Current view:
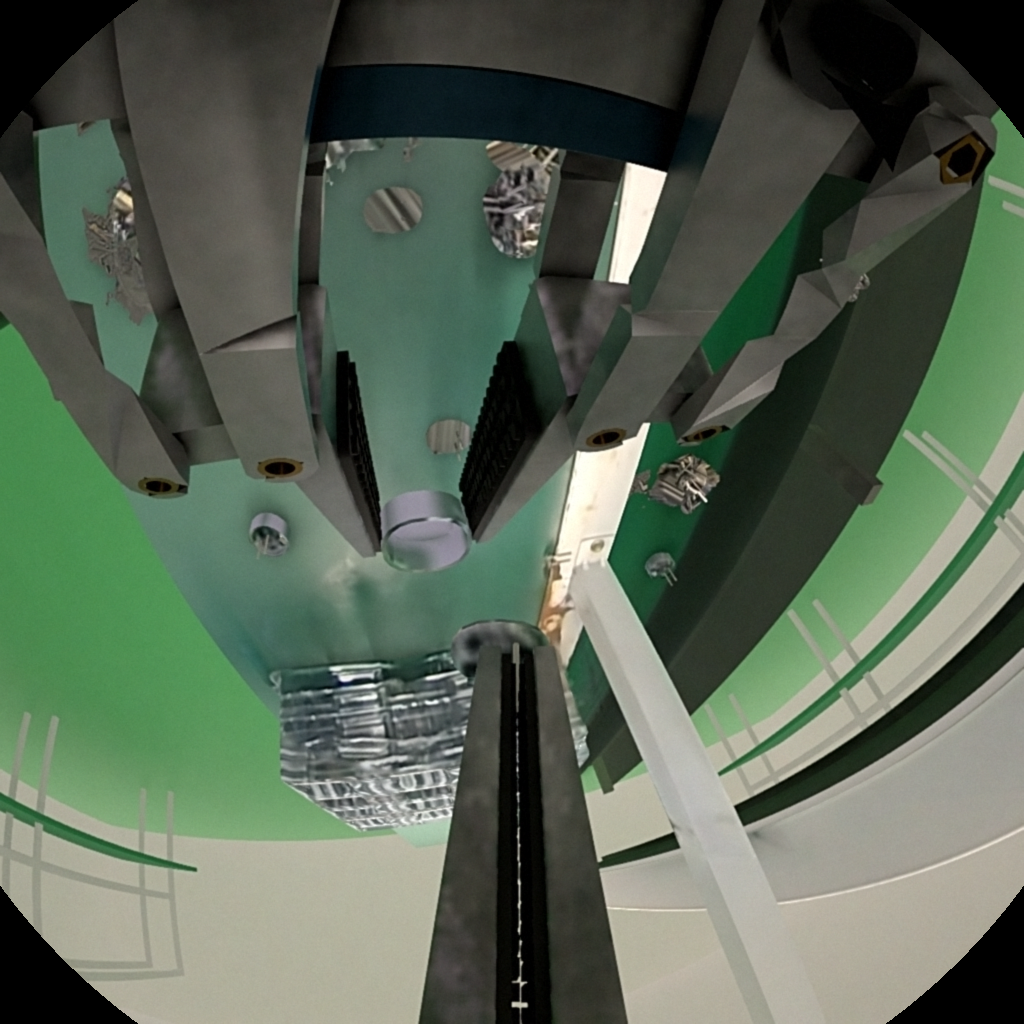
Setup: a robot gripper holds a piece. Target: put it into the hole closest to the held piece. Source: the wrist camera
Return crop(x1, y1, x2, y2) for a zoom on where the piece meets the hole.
crop(320, 440, 600, 720)
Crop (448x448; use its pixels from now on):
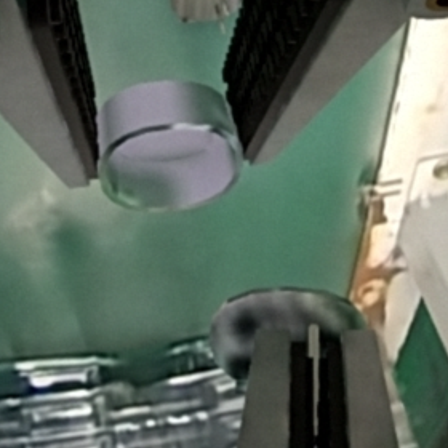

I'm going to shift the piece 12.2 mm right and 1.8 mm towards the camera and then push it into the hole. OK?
No. That move goes the wrong way. Tilt the piece's rear end 13 degrees right and 21 degrees away from the camera, pivoting on its leading end. Shift the piece 12.2 mm left and 1.8 mm towards the camera. Then push it straight in.

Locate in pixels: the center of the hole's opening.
(171, 169)

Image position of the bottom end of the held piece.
(288, 339)

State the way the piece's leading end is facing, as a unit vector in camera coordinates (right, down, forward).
[0.00, -0.38, 0.93]

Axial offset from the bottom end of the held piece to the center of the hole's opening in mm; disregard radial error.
38.6 mm

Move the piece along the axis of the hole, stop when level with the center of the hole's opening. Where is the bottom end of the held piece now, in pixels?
(237, 161)
